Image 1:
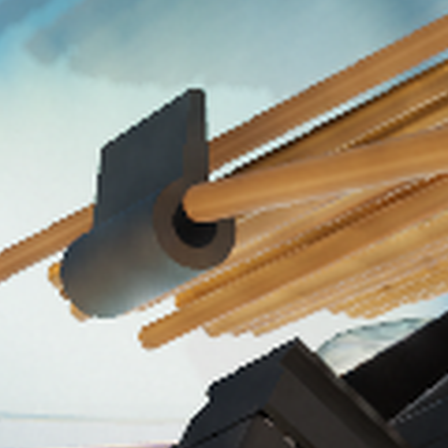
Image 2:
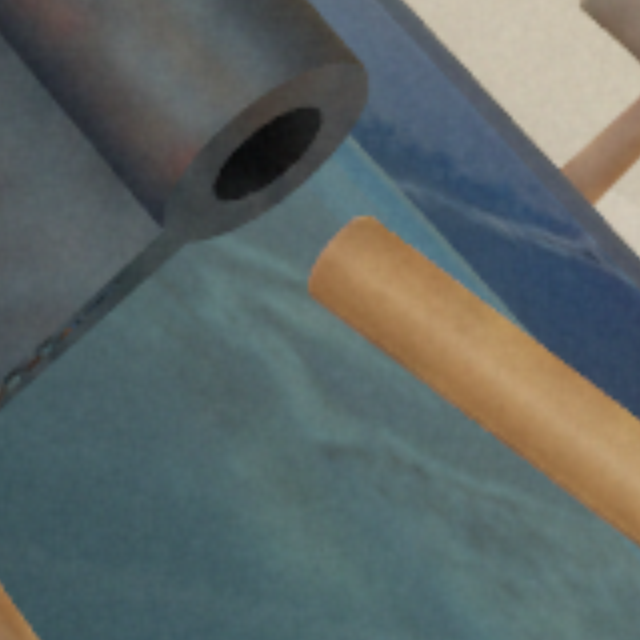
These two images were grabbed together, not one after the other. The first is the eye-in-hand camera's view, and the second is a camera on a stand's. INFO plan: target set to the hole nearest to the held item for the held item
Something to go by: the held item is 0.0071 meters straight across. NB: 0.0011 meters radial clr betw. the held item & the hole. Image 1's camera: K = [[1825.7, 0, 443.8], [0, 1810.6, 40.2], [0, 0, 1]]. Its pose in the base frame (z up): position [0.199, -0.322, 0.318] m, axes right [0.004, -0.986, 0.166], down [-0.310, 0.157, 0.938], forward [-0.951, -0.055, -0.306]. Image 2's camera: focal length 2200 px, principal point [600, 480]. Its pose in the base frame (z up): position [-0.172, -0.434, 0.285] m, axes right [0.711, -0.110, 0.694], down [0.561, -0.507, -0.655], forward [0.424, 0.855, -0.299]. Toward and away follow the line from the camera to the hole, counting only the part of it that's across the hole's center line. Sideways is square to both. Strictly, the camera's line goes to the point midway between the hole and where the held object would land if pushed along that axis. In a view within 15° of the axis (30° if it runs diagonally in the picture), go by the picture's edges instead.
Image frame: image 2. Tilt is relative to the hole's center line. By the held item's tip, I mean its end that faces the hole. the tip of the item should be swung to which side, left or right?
right
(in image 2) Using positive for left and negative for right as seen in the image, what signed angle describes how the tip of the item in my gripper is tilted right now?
12°
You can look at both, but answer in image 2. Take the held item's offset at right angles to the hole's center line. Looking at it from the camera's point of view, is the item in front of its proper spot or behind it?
behind
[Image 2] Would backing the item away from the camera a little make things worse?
Yes
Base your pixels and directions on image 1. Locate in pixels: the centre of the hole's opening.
[195, 223]
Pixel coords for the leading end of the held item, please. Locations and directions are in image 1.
[201, 203]
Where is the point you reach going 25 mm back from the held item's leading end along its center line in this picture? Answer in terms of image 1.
[259, 190]
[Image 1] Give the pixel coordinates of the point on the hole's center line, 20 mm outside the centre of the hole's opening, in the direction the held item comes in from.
[249, 193]
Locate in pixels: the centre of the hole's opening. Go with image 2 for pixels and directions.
[268, 154]
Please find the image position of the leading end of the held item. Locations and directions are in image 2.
[336, 253]
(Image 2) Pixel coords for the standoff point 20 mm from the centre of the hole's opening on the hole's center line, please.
[448, 368]
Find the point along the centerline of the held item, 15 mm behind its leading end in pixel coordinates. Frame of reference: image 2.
[503, 380]
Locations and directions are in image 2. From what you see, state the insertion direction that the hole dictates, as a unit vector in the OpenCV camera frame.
[-0.64, -0.75, 0.16]
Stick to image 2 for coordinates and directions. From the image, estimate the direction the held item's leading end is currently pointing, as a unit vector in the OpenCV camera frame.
[-0.79, -0.60, 0.11]
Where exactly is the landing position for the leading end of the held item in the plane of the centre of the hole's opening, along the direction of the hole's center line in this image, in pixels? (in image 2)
[270, 174]
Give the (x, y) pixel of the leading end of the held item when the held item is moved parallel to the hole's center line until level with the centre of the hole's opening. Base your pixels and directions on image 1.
[181, 214]
